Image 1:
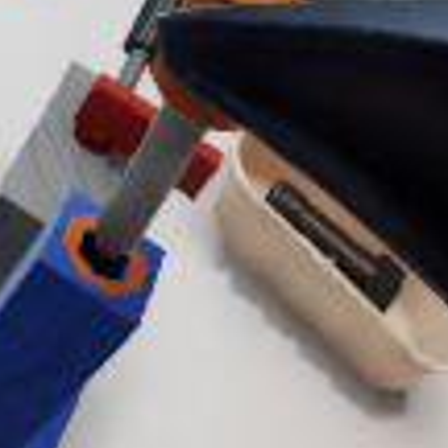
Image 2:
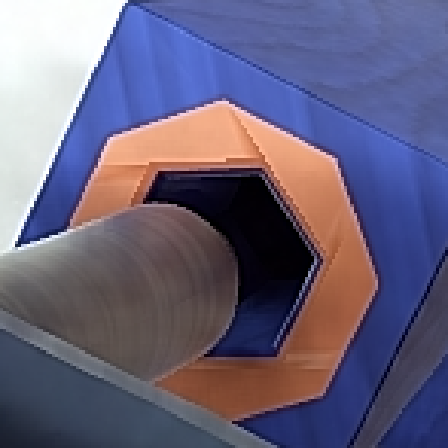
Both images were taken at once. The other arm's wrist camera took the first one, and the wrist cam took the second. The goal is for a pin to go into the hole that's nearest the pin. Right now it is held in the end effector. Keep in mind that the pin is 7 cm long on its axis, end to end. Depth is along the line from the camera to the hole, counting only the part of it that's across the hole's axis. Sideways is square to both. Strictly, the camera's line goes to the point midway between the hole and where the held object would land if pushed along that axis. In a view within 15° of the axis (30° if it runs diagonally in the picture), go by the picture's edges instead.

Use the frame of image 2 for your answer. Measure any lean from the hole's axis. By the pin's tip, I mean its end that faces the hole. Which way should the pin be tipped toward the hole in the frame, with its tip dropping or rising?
rising
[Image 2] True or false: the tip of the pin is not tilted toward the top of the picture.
True
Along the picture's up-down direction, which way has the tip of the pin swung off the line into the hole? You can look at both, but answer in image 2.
Downward
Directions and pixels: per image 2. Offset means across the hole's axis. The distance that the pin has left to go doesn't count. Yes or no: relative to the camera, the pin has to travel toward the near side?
Yes
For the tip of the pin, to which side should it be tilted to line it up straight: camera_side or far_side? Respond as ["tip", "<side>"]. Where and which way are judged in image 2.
["tip", "far_side"]
